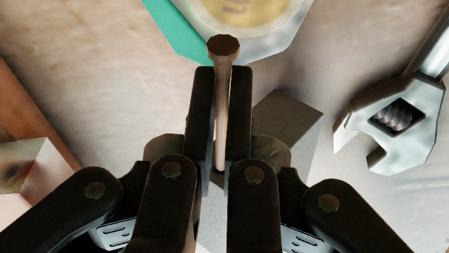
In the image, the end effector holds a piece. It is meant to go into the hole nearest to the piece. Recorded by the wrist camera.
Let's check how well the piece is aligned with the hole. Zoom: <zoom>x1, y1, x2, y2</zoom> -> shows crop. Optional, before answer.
<zoom>160, 110, 260, 210</zoom>
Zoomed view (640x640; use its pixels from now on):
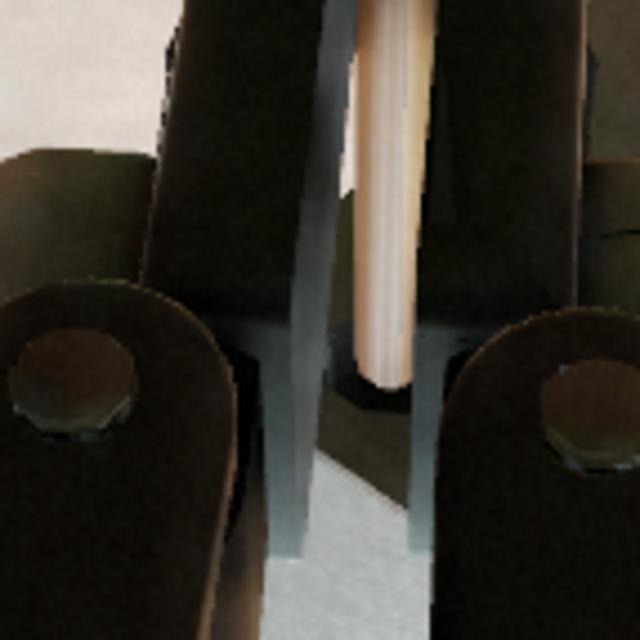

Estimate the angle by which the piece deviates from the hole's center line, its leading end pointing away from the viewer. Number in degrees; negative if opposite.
+7

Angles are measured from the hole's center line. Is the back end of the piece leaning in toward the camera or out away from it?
toward

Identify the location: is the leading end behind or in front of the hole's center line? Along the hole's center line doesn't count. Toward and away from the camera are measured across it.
in front
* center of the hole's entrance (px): [390, 358]
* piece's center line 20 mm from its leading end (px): [392, 217]
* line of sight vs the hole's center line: 40°
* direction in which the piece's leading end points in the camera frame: [-0.01, 0.61, 0.79]

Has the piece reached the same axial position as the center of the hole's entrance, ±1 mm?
yes
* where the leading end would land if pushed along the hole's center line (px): [389, 398]
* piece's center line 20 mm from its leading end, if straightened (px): [396, 184]
